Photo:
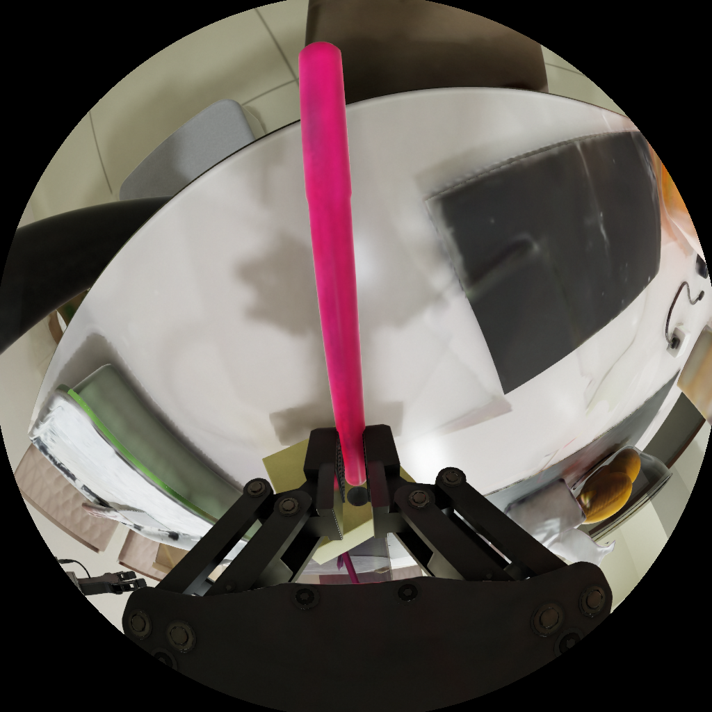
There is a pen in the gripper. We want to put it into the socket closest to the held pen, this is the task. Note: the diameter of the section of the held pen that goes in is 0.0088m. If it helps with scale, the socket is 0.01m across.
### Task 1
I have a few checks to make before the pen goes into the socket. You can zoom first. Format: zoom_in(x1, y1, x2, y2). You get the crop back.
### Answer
zoom_in(310, 430, 450, 570)
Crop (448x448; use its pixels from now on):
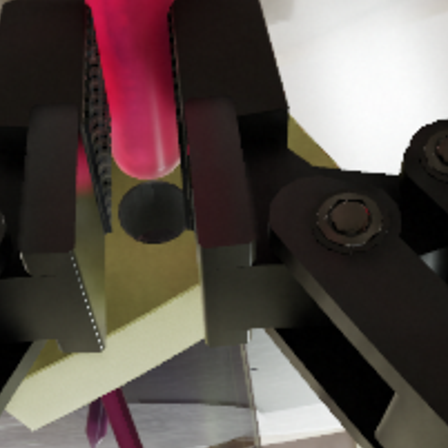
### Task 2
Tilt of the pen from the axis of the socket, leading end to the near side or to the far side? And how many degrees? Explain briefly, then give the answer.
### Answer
If it were straight, the pen would be seen about 28° from end-on
It's seen about 33° from end-on
Its tail end leans 33 - 28 = 5° to the far side, so its leading end points to the near side
Answer: near side, 5°
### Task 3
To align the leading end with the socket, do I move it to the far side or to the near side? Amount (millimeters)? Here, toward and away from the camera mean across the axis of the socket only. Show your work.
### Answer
Leading end at (149, 157), socket at (154, 211)
Gap along the axis ≈ 25.3 mm
Pushed straight in, it lands at (159, 234)
Its miss has a component of 23.3 px to the near side
Scale that way ≈ 5.96 px/mm
Offset = 23.3 / 5.96 = 3.9 mm
Answer: far side, 3.9 mm
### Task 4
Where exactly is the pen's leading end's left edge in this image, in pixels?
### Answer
(114, 161)
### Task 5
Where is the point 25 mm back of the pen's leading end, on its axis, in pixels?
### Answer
(133, 19)
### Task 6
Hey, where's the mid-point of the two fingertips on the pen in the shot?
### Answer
(135, 12)
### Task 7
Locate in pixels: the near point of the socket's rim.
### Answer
(159, 241)
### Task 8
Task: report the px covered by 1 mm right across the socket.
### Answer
6.8
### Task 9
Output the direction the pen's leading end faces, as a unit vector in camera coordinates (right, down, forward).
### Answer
[0.06, 0.88, 0.48]
